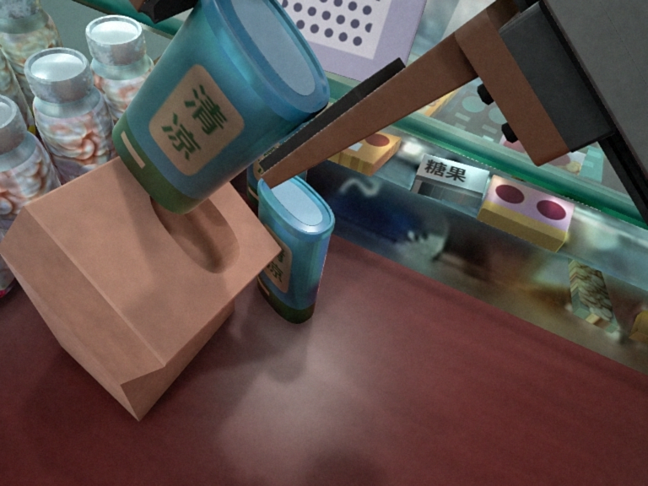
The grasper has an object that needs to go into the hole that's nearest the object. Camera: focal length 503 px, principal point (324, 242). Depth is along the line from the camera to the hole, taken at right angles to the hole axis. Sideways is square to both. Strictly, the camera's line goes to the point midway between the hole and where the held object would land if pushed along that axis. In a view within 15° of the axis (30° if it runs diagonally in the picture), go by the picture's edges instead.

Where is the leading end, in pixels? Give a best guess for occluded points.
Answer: (158, 165)
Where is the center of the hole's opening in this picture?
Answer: (196, 223)
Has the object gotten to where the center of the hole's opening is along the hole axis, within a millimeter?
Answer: no
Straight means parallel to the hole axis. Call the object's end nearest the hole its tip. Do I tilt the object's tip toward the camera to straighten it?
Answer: Yes.
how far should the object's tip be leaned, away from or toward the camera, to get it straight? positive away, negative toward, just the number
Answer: -5°
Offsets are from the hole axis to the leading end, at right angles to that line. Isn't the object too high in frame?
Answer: Yes
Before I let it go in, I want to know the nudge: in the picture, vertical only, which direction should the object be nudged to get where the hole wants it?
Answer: Down
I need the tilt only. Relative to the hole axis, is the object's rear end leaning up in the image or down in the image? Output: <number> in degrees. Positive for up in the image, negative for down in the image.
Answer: 0
